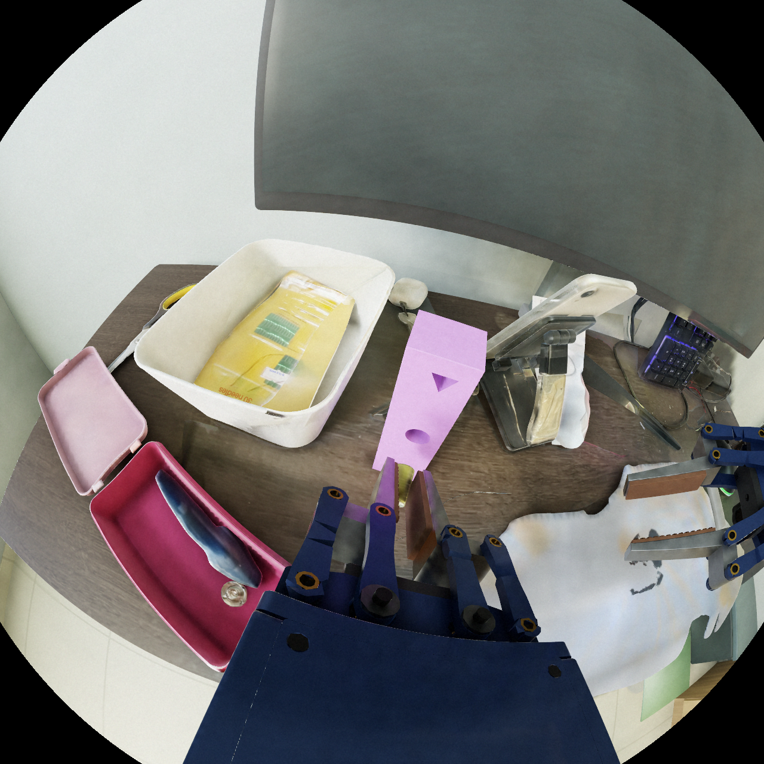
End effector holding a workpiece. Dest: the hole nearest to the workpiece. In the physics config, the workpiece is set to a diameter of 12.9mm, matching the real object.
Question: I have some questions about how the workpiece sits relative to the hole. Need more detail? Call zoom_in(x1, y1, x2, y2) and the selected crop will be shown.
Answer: zoom_in(360, 400, 470, 510)
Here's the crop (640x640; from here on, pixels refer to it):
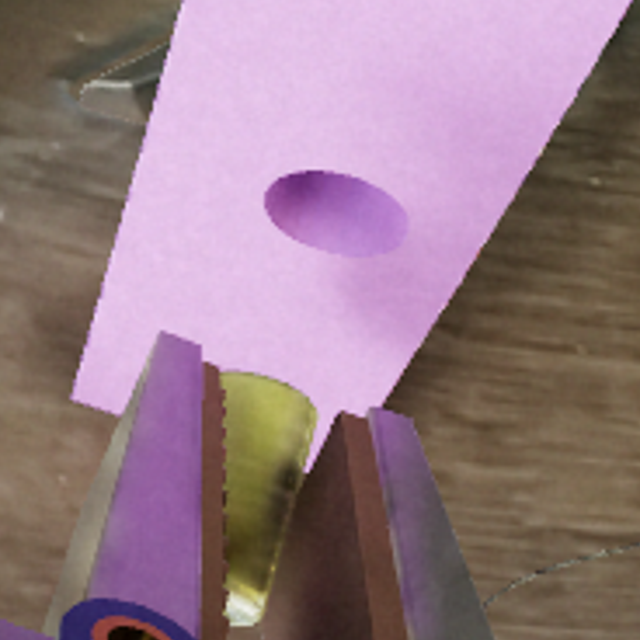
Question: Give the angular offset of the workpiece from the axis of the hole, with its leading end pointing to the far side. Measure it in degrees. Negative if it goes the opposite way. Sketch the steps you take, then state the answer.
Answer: Leading end at [259, 393]
10 mm back along its center line: [233, 484]
If it were straight, that would be at [234, 481]
The difference has a component of 4.5 px to the far side
At about 3.98 px/mm, that's 4.5 / 3.98 = 1.1 mm
Its rear end leans asin(1.1 / 10) = 6° that way, so its leading end points to the near side
Answer: -6
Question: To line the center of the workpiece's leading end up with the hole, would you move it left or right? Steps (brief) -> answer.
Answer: Leading end at [259, 393], hole at [336, 215]
Gap along the axis ≈ 23.0 mm
Pushed straight in, it lands at [311, 206]
Its miss has a component of 26.2 px left
Scale that way ≈ 9.34 px/mm
Offset = 26.2 / 9.34 = 2.8 mm
Answer: Right
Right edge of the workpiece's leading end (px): [322, 409]
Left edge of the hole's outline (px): [262, 195]
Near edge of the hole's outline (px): [347, 174]
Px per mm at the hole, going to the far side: 5.0
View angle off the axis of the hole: 58 degrees
